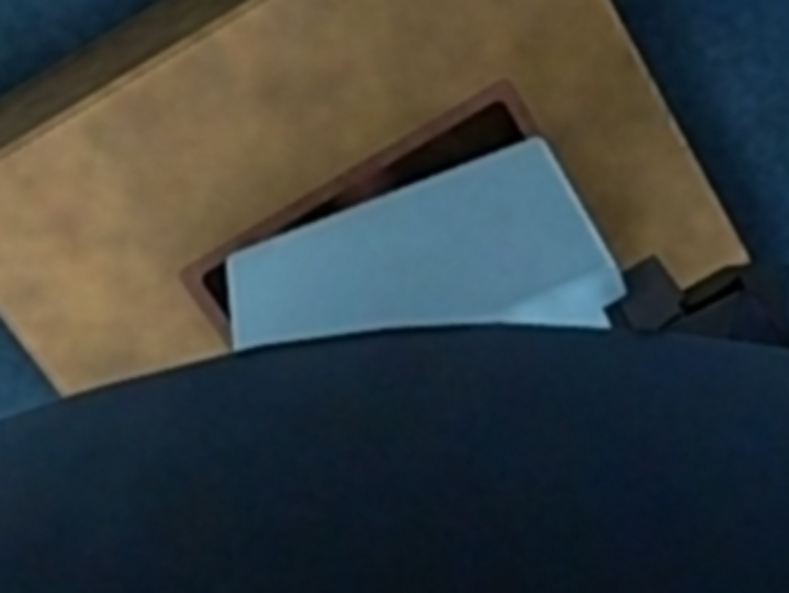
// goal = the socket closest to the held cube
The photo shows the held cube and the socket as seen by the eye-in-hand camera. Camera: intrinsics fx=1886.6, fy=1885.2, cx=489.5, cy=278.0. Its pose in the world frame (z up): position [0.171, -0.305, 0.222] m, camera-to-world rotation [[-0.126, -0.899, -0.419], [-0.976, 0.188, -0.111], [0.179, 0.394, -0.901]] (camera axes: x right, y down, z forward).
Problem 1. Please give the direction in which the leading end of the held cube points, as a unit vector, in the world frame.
[-0.01, -0.02, -1.00]
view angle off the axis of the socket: 26°
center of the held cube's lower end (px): [439, 334]
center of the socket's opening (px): [434, 320]
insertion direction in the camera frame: [-0.18, -0.39, 0.90]
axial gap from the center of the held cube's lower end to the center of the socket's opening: 3.8 mm
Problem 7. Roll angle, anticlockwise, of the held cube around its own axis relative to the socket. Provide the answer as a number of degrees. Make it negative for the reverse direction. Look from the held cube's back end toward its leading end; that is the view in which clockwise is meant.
-10
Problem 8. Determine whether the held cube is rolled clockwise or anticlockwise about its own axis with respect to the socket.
clockwise
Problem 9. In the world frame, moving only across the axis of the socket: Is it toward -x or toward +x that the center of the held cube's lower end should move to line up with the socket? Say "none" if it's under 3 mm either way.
none
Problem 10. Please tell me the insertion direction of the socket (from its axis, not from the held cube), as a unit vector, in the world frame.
[0.00, 0.00, -1.00]
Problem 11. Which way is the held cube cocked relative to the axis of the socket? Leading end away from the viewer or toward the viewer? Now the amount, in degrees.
1° away
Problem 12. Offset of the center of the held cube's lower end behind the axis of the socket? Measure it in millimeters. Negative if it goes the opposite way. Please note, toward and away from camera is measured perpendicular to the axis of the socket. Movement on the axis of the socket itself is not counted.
-0.1
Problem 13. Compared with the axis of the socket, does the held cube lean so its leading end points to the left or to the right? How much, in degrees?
1° right
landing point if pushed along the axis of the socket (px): [433, 320]
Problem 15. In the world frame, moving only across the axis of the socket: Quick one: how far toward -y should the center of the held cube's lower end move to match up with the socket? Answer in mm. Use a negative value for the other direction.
0.1
